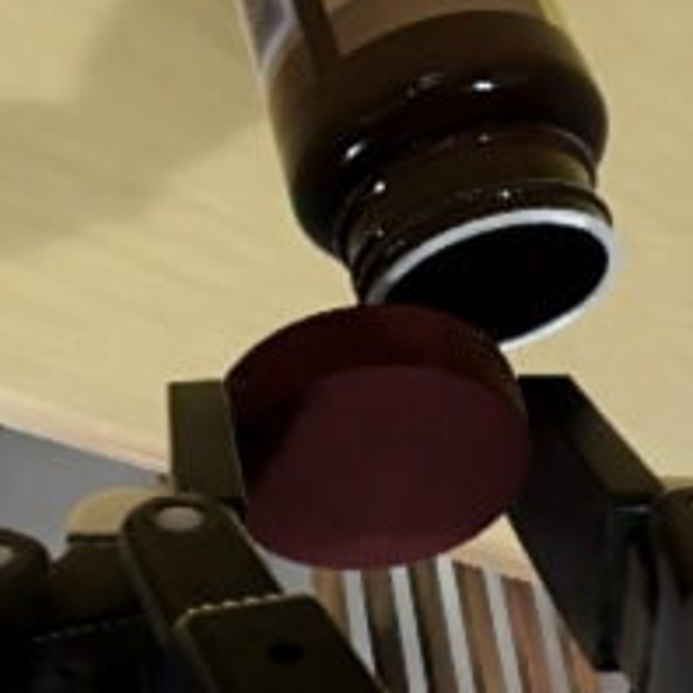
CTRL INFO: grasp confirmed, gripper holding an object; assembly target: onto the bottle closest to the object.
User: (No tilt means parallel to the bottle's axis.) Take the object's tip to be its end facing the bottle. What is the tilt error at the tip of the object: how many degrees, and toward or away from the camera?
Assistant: 17° away from the camera

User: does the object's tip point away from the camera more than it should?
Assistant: yes

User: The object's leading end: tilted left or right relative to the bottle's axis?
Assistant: Right

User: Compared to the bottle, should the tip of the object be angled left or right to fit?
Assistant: Left.

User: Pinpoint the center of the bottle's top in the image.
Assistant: (492, 293)

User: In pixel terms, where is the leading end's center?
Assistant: (362, 417)

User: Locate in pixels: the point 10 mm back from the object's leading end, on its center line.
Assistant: (373, 473)

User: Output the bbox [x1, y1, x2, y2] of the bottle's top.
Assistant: [366, 213, 622, 361]

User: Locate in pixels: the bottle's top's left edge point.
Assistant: (367, 331)

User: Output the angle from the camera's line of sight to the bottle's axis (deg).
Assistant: 60°

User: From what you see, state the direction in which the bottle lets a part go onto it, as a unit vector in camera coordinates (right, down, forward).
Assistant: [-0.14, -0.82, 0.55]

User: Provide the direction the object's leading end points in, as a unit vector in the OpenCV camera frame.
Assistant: [-0.01, -0.66, 0.75]

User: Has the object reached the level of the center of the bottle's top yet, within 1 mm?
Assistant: No

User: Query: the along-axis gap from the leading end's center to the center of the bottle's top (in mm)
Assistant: 13.1 mm

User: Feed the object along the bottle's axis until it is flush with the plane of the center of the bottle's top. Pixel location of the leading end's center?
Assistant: (339, 335)

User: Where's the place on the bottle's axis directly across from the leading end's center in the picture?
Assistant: (522, 374)

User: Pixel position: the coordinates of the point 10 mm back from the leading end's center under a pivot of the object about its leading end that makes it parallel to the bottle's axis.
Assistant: (380, 484)

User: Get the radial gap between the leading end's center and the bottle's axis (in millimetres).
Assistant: 21.6 mm
